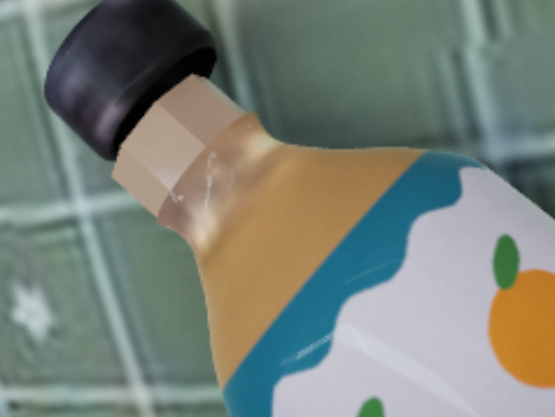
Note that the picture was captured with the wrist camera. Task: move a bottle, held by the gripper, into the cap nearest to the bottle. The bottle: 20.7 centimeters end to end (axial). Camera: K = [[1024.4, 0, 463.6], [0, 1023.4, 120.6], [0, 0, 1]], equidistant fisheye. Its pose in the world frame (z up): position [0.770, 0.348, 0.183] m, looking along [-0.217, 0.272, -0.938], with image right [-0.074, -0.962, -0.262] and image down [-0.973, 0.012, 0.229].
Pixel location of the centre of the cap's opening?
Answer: (165, 102)
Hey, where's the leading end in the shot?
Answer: (159, 126)
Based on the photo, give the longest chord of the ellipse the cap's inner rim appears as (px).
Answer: 146
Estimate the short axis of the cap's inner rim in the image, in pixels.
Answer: 42
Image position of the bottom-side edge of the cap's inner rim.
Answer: (115, 157)
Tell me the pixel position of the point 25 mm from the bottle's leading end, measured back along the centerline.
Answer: (263, 219)
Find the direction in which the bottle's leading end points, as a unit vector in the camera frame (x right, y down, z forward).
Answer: [-0.77, -0.64, 0.05]
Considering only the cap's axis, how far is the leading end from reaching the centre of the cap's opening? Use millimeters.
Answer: 2.1 mm
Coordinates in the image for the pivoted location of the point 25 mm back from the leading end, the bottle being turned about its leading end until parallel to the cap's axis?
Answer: (262, 220)
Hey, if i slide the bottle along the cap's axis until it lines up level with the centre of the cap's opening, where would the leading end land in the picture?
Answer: (151, 118)
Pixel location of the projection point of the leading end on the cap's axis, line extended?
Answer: (173, 110)
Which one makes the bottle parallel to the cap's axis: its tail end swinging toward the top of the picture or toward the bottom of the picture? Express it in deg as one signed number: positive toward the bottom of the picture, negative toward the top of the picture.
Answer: 1
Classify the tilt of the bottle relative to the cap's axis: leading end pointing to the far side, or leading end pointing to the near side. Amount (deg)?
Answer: 1° to the near side
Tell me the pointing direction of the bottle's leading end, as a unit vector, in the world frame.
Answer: [0.67, 0.74, 0.01]
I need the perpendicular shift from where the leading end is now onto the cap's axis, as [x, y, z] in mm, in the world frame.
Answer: [2.4, -2.2, -1.9]
